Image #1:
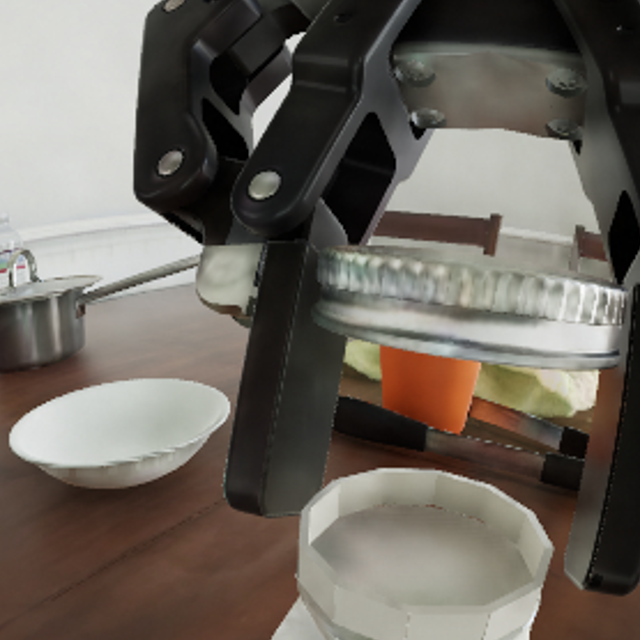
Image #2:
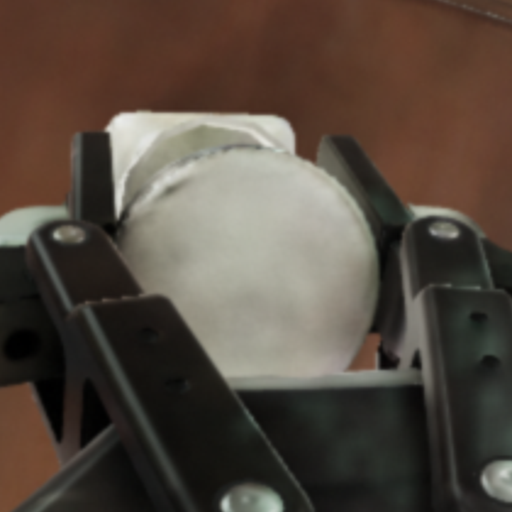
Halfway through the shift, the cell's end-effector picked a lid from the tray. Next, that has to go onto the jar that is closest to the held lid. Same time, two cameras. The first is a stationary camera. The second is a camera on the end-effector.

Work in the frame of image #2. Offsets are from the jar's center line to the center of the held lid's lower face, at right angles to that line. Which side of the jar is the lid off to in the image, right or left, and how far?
Left, 1 mm

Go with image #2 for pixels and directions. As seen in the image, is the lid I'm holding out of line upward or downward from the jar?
downward

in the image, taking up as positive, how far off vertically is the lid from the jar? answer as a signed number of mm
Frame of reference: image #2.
-10 mm
